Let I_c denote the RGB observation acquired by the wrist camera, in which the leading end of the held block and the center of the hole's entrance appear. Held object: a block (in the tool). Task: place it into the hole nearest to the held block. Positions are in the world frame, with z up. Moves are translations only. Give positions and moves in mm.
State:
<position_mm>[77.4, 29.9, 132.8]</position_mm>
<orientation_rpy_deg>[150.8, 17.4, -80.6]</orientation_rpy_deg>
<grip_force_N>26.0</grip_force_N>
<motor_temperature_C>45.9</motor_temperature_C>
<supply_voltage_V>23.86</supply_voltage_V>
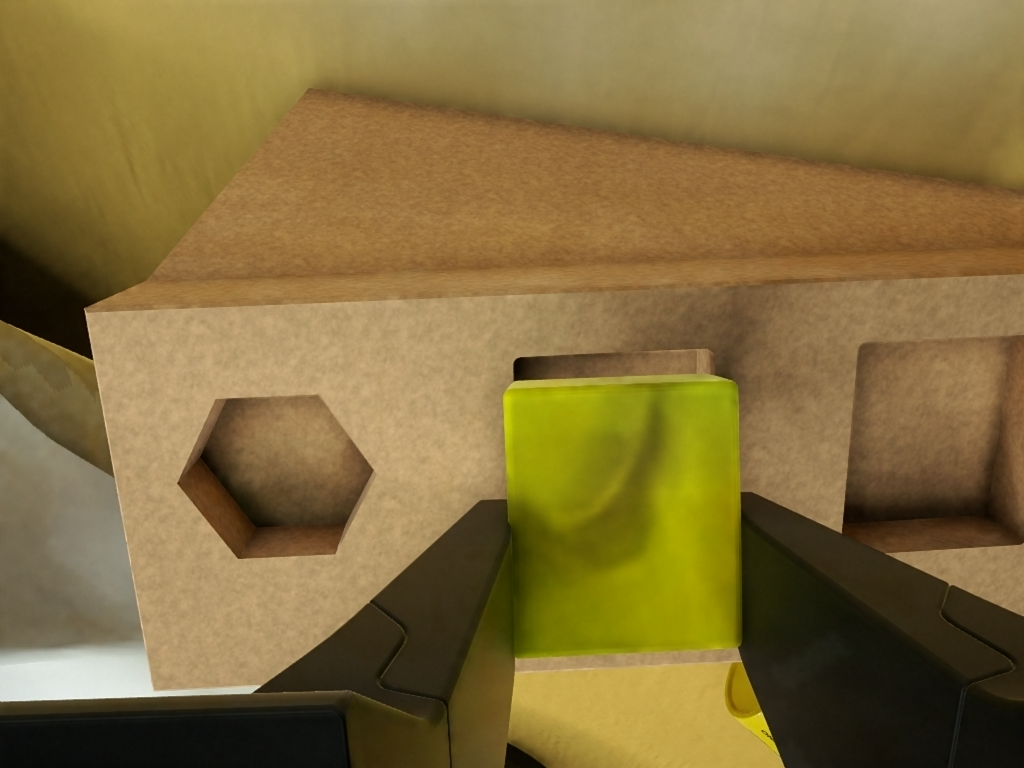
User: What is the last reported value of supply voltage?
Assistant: 23.86 V
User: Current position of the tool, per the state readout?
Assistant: [77.4, 29.9, 132.8]
